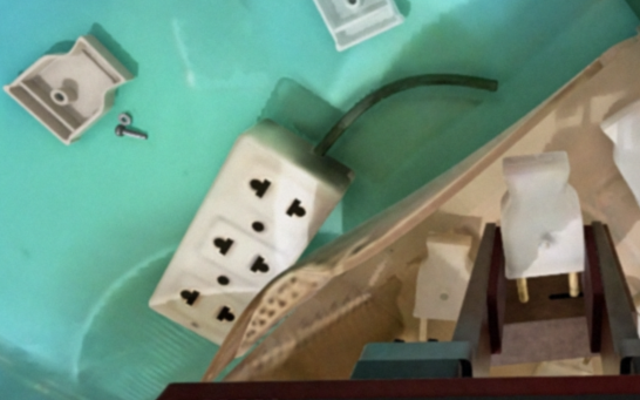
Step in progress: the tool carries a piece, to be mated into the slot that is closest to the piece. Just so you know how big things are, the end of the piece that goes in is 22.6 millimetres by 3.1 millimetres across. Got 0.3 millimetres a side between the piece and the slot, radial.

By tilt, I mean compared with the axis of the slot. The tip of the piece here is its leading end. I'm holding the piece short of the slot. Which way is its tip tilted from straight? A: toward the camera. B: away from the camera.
B
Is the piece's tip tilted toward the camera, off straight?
No.
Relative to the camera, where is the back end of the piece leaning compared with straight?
Toward the camera
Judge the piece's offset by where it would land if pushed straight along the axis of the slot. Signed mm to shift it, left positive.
-11.2 mm
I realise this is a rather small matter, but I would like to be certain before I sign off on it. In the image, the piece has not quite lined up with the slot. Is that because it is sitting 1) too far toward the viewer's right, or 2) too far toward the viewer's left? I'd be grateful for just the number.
2
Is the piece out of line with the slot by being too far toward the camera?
Yes
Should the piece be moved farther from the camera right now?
Yes
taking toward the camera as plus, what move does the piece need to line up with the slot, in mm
-2.8 mm
